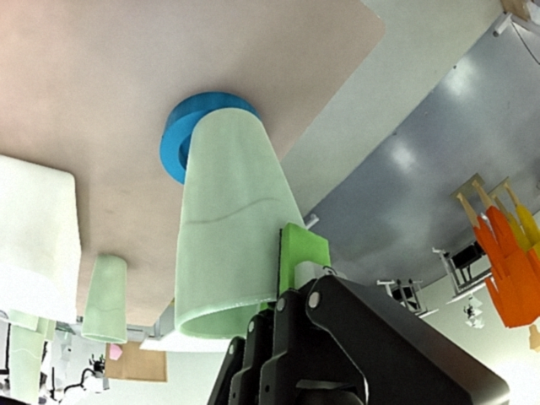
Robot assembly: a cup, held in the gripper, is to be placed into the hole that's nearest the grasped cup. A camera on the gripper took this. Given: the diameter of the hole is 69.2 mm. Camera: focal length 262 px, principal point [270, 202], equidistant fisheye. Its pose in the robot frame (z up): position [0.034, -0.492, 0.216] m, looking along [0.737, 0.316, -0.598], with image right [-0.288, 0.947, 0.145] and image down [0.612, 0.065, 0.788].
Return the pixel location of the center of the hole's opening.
[213, 156]

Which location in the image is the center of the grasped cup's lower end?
[228, 138]

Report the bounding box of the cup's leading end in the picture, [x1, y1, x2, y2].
[192, 107, 264, 165]

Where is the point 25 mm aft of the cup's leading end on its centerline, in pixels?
[230, 156]

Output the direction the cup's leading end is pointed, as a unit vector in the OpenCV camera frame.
[-0.19, -0.77, 0.61]

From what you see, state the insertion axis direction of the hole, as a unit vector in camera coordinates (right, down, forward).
[-0.14, -0.79, 0.60]

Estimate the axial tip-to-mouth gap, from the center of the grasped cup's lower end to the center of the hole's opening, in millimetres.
3.1

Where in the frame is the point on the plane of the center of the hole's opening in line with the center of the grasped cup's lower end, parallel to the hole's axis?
[228, 136]

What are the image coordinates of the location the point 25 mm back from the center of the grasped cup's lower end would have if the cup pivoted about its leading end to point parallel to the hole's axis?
[229, 156]

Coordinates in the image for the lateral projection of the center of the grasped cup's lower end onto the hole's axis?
[213, 158]

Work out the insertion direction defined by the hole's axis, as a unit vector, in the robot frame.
[0.00, 0.00, -1.00]

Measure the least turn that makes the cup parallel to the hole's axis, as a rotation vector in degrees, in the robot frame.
[2, 2, 0]

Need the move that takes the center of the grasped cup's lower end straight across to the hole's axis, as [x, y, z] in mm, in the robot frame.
[26.2, -9.9, 0.0]

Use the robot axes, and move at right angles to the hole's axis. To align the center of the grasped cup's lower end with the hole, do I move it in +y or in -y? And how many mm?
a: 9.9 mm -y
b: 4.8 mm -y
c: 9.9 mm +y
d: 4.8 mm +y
a

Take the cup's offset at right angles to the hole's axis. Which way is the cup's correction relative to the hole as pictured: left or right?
Left

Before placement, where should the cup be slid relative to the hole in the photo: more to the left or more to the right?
It should be slid more to the left.

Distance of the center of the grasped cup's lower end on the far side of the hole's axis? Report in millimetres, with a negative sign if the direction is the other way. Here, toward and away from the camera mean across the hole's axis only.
-24.0

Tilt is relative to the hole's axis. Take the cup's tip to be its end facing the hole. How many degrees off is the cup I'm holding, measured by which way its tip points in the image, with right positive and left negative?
-2°

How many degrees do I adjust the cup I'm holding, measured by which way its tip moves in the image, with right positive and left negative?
2°

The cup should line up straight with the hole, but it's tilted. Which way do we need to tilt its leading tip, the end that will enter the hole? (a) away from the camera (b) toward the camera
b

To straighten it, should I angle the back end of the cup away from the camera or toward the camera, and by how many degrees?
Away from the camera, 2 degrees
